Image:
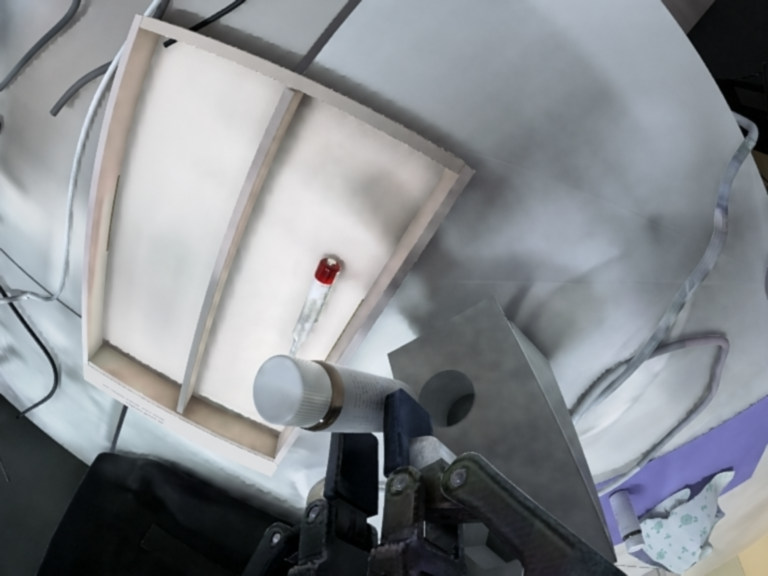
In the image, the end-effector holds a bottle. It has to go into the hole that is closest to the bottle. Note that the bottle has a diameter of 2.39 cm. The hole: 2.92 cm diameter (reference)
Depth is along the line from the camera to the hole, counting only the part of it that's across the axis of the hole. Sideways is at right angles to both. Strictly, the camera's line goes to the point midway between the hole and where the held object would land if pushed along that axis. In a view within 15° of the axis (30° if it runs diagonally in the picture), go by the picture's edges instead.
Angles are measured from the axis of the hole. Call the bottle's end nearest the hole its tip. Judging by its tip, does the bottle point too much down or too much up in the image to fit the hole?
up

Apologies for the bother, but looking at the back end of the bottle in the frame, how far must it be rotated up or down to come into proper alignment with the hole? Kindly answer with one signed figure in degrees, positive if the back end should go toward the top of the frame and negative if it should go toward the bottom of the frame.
+10°

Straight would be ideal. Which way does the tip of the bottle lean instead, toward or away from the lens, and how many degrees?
Away from the lens, 11°

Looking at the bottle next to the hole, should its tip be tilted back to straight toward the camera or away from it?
Its tip should be tilted back toward the camera.

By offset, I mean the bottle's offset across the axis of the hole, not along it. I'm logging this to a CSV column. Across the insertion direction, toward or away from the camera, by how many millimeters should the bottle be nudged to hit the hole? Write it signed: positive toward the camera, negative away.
9

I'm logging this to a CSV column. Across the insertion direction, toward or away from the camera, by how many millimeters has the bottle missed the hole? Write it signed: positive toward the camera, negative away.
-9

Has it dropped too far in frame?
Yes

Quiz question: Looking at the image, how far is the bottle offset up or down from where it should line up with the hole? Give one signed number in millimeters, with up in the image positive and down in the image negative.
-17 mm
